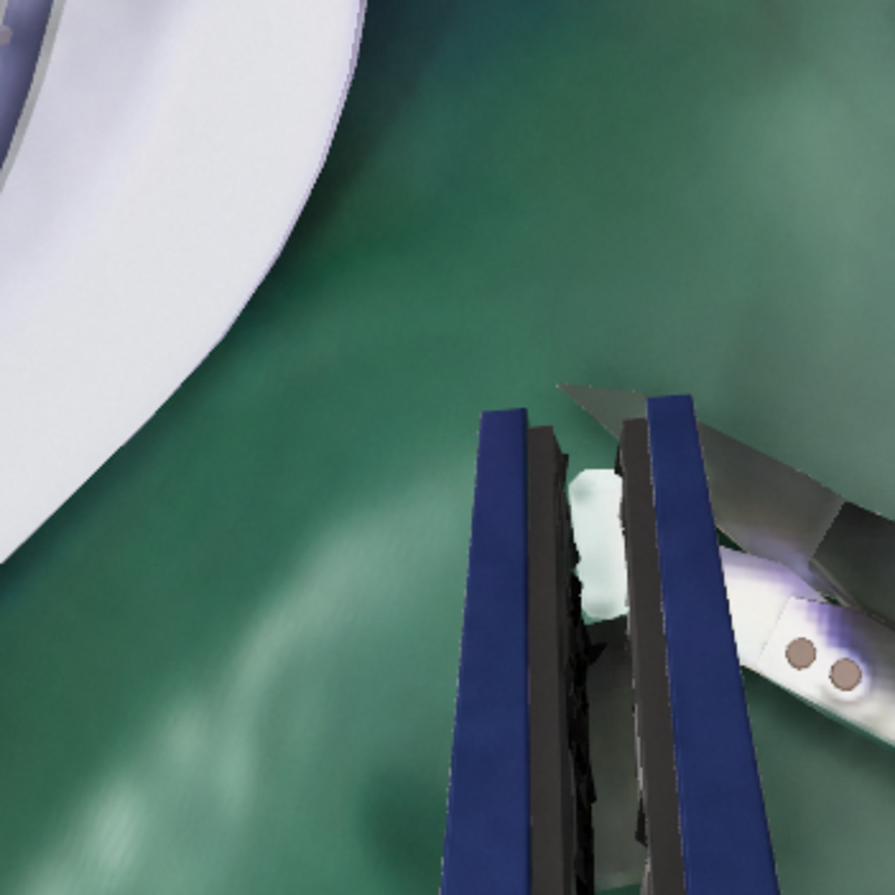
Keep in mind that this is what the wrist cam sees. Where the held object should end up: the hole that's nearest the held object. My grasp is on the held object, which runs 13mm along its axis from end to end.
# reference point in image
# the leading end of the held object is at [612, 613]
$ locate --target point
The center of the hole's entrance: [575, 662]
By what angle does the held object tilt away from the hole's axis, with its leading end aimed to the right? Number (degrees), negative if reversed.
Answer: -7

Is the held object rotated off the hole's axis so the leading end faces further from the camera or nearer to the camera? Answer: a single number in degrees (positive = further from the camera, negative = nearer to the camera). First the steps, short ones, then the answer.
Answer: Leading end at [612, 613]
10 mm back along its center line: [601, 506]
If it were straight, that would be at [590, 523]
The difference has a component of 16.7 px further from the camera
At about 7.71 px/mm, that's 16.7 / 7.71 = 2.2 mm
Its back end leans asin(2.2 / 10) = 13° that way, so its leading end points nearer to the camera
Answer: -13

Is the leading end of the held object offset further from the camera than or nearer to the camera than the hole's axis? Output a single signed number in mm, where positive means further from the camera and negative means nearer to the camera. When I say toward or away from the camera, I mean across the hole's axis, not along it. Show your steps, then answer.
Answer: Leading end at [612, 613], hole at [575, 662]
Gap along the axis ≈ 6.8 mm
Pushed straight in, it lands at [627, 671]
Its miss has a component of 23.0 px nearer to the camera
Scale that way ≈ 8.11 px/mm
Offset = 23.0 / 8.11 = 2.8 mm
Answer: -2.8
